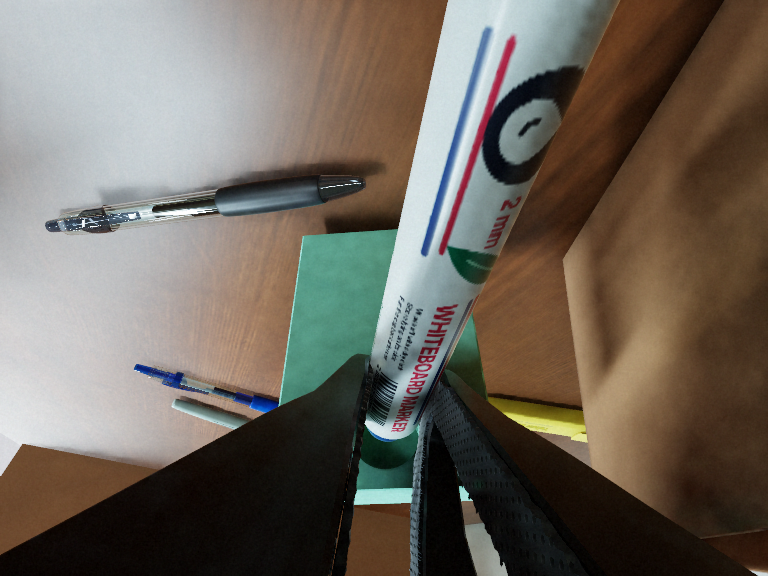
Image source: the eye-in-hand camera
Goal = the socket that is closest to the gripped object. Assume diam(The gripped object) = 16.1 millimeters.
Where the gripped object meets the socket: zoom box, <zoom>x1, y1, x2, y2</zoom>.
<zoom>200, 250, 450, 500</zoom>
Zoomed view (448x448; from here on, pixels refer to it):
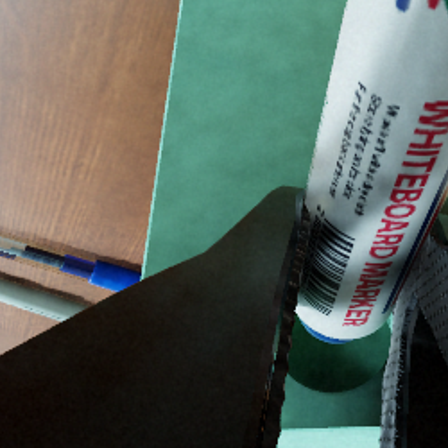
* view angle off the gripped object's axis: 24.4 deg
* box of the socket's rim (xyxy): [271, 268, 394, 393]
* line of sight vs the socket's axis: 17.8 deg
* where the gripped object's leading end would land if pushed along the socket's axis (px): (334, 311)
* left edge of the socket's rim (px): (272, 342)
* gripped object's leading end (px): (334, 307)

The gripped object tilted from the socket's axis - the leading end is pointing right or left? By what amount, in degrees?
left, 13.0 deg

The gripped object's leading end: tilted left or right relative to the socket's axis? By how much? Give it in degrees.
left, 13.0 deg
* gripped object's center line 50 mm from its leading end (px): (402, 108)
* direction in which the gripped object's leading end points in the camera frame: [-0.14, 0.65, 0.74]

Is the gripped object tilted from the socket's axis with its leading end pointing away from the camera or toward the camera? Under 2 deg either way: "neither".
neither

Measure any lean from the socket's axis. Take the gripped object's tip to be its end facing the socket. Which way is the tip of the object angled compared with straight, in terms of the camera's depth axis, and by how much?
Toward the camera, 1.6°

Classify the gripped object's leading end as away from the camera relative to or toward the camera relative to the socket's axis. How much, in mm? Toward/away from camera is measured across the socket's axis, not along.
away, 2.3 mm

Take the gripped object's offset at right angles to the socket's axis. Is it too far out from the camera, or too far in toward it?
Too far out from the camera, 2.3 mm.
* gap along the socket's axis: 1.5 mm
